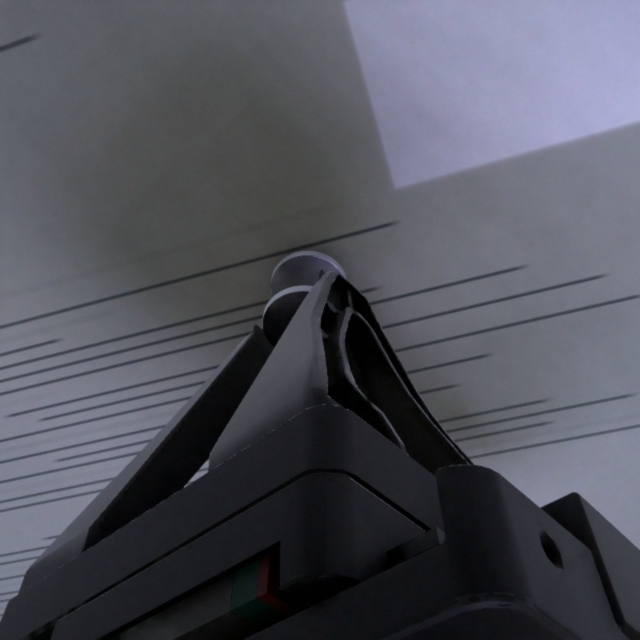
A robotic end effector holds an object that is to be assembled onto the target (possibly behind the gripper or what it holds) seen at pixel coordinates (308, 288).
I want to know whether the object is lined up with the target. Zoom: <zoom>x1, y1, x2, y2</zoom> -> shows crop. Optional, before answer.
<zoom>210, 170, 410, 370</zoom>
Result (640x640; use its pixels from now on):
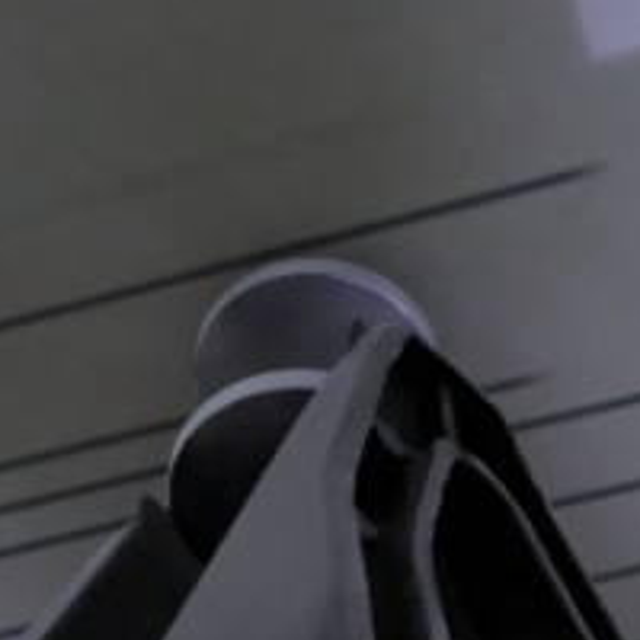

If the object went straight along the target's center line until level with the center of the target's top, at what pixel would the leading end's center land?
[317, 345]

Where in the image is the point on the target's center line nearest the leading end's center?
[303, 509]

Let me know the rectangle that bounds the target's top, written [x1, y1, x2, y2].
[192, 271, 438, 478]

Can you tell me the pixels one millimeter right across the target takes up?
12.3

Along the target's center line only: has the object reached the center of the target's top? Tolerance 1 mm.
no

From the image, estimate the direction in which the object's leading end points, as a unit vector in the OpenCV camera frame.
[0.03, -0.59, 0.81]

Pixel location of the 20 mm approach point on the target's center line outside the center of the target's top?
[302, 524]

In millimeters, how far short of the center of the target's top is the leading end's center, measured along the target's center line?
18 mm

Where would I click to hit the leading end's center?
[305, 475]

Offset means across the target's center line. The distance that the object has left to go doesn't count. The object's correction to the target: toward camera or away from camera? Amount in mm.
Away from camera, 3 mm.

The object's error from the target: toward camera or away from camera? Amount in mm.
Toward camera, 3 mm.

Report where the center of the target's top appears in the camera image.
[315, 378]

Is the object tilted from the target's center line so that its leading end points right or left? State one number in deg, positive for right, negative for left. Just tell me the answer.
-0.4
